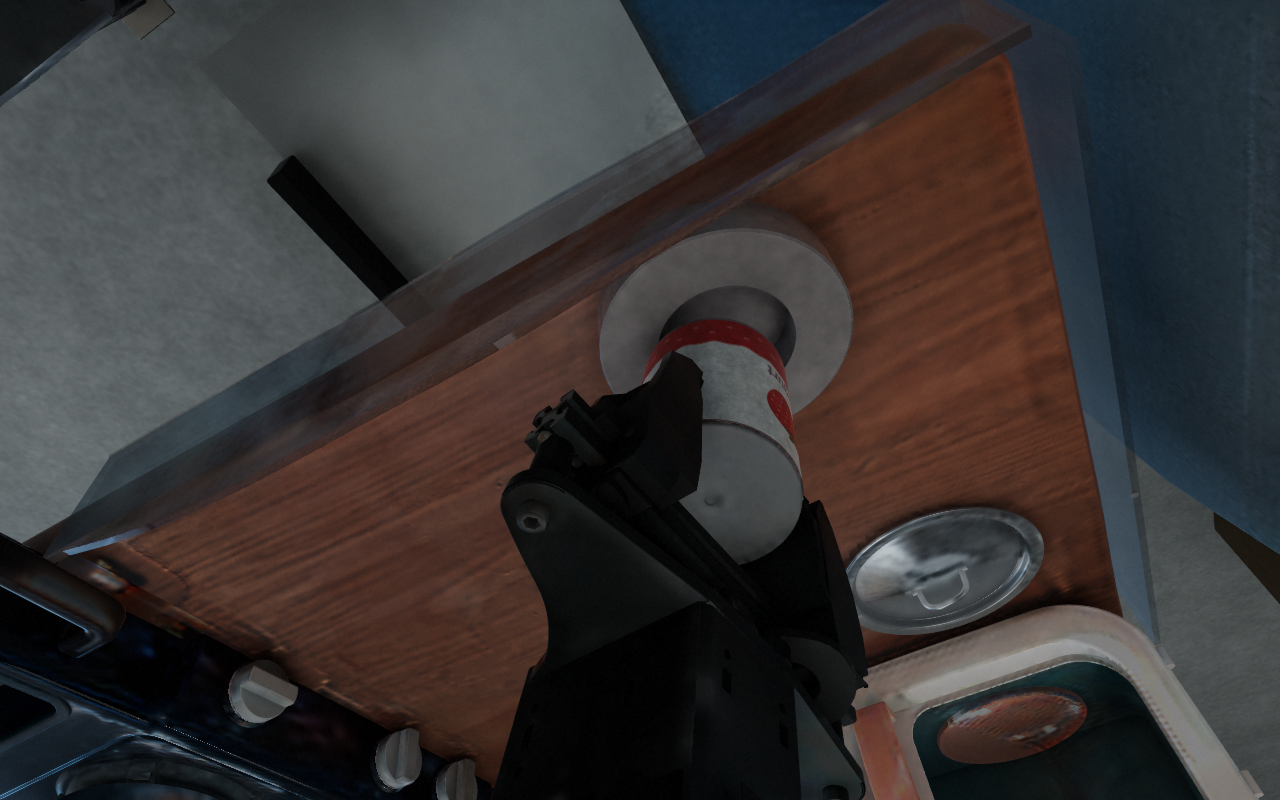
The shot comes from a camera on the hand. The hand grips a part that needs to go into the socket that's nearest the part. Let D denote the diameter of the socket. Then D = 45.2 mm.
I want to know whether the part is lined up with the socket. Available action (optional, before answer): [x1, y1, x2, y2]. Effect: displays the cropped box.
[480, 200, 870, 590]
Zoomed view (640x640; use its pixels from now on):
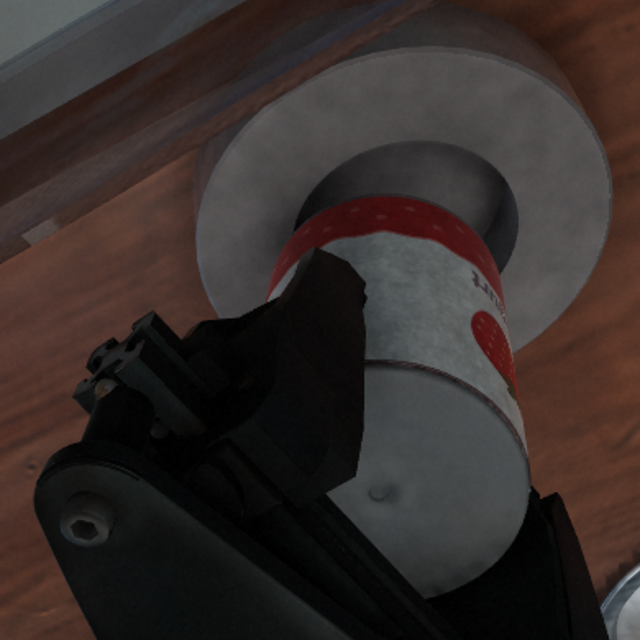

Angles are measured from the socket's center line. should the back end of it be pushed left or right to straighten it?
right

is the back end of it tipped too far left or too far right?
left

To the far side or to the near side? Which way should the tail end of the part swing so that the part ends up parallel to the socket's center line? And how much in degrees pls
far side, 12°

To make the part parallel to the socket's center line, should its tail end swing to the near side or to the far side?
far side

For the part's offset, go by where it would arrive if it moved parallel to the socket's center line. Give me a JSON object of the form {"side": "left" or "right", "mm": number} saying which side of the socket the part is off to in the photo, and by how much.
{"side": "left", "mm": 6.7}
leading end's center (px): (384, 296)
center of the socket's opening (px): (405, 239)
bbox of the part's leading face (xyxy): [271, 192, 500, 391]
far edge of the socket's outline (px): (426, 322)
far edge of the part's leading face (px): (407, 390)
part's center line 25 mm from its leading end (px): (382, 366)
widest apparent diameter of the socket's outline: 230 px
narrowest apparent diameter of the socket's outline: 181 px
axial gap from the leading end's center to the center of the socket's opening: 15.0 mm
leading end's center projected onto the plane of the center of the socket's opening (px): (373, 250)
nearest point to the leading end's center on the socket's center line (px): (418, 285)
